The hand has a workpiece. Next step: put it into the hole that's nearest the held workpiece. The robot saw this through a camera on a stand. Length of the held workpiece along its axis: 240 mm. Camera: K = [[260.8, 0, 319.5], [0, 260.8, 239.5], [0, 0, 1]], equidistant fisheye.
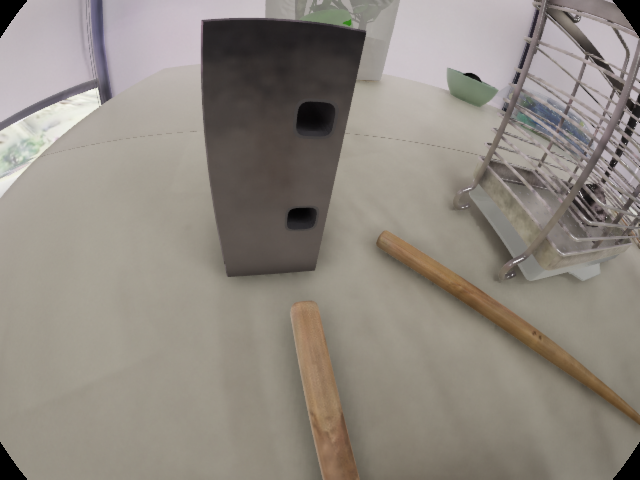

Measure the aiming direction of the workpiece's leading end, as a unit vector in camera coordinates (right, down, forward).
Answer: [-0.20, -0.76, 0.62]

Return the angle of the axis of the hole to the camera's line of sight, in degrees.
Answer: 44°

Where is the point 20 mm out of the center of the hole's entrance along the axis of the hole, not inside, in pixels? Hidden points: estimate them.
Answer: (314, 269)

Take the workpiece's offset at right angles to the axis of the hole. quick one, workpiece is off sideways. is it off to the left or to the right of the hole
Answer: to the left

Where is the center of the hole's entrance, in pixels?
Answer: (301, 218)

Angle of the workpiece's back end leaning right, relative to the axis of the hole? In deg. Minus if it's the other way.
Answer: -1

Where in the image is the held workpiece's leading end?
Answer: (302, 305)

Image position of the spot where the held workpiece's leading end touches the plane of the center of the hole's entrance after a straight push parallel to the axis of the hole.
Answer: (289, 235)

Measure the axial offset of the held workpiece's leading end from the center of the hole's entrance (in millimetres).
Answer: 26.3 mm

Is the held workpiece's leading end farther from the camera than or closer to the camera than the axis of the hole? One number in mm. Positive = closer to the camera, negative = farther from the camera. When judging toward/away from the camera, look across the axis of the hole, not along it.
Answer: -6.2

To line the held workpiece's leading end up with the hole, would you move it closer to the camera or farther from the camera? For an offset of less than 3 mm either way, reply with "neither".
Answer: Closer

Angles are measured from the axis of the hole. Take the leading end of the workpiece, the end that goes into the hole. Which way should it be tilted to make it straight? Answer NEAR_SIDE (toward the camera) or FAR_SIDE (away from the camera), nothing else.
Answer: FAR_SIDE

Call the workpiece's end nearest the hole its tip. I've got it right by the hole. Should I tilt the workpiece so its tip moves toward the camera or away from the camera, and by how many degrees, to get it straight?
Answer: Tip away from the camera, 2°

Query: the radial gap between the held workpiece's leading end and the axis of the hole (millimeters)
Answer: 8.0 mm
